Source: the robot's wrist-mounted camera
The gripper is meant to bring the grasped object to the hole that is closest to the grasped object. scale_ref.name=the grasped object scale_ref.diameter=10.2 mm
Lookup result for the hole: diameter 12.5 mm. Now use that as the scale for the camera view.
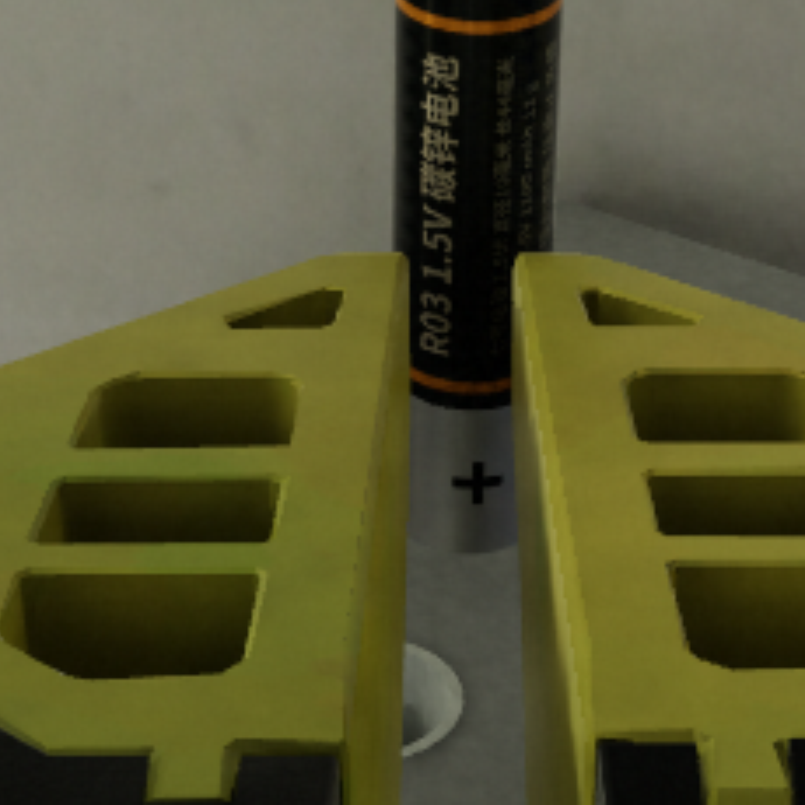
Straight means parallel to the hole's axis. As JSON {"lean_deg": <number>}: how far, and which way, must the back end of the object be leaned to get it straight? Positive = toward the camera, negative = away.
{"lean_deg": -5}
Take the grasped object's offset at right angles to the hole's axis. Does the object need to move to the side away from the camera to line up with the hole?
Yes
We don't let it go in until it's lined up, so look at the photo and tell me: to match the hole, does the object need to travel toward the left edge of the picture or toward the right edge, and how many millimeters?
Toward the left edge, 7 mm
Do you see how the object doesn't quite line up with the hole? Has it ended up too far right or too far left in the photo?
It's ended up too far right.
